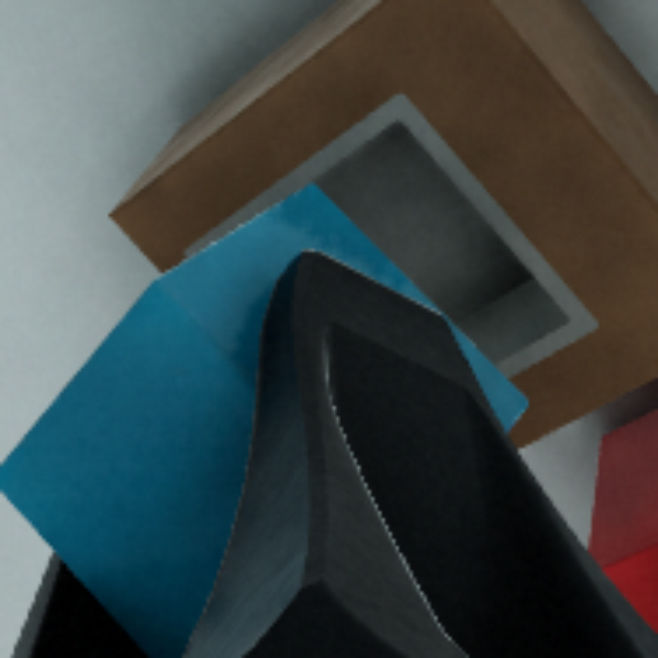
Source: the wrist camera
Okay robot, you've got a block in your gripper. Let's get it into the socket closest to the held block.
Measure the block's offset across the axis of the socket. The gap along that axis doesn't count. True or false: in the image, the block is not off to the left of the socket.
False
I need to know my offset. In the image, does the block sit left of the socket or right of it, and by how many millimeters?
Left of it, 2.0 mm
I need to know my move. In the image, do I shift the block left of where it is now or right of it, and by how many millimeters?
Right of it, 2.0 mm
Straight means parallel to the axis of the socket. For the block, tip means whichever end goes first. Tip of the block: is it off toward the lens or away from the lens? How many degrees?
Away from the lens, 4°
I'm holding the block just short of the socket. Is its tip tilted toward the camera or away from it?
Away from the camera.
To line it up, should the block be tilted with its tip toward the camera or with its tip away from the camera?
Tilt it 4° with its tip toward the camera.
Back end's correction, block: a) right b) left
a
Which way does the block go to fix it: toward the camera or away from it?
Away from the camera, 2.4 mm.
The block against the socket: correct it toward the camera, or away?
away
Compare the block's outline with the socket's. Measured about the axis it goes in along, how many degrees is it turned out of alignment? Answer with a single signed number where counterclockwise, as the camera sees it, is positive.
+12 degrees
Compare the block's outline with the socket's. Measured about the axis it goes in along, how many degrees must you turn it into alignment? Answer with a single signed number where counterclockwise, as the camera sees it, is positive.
-12 degrees
